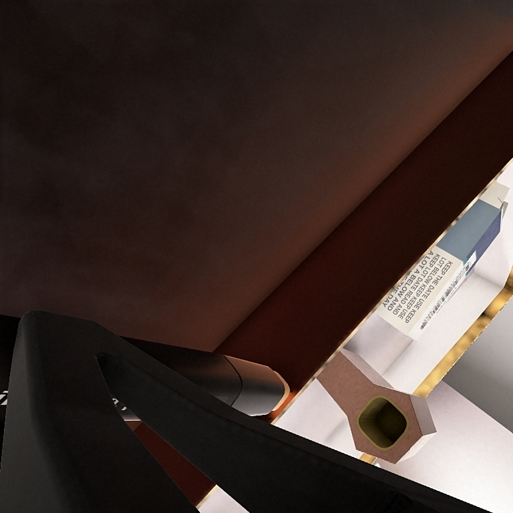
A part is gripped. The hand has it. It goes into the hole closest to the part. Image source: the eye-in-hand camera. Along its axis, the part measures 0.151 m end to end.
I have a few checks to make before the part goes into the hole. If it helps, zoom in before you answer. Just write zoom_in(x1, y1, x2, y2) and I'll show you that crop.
zoom_in(160, 213, 460, 513)
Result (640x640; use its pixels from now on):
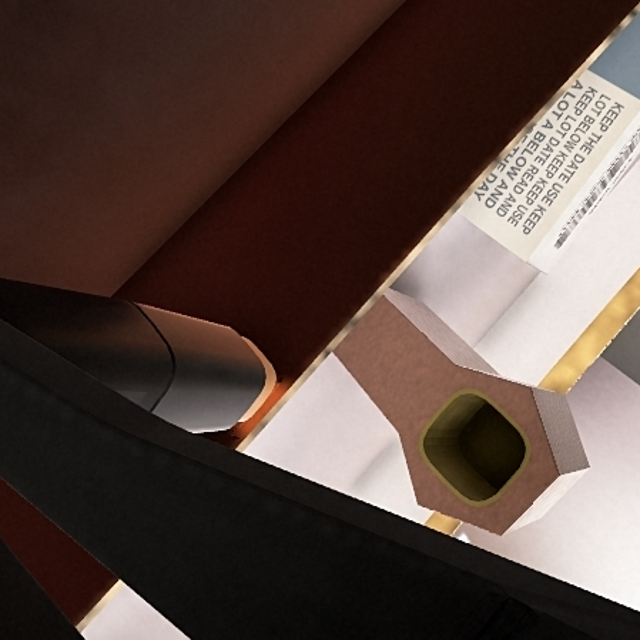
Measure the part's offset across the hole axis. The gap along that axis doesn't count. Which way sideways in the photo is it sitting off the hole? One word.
left
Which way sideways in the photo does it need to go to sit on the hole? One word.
right
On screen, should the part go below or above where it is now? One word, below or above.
below
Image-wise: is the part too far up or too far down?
Too far up
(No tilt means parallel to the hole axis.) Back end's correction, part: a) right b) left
a
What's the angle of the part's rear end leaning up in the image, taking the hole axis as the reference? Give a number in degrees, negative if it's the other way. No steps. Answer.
0
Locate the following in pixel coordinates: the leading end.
(242, 378)
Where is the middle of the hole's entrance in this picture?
(473, 446)
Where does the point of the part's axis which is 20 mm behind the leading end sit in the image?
(165, 372)
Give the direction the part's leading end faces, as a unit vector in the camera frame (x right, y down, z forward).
[0.55, 0.29, 0.79]
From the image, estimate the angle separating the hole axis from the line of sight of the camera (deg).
13
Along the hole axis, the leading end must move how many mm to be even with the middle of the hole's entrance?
Hard to tell when looking along the axis: probably 79 to 104 mm. A side view would help.
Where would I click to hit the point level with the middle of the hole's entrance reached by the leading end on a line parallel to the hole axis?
(424, 398)
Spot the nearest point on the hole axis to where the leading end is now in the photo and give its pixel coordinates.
(310, 456)
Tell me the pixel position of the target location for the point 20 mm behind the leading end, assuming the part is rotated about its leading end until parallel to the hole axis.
(176, 371)
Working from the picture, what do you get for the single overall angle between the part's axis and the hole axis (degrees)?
5
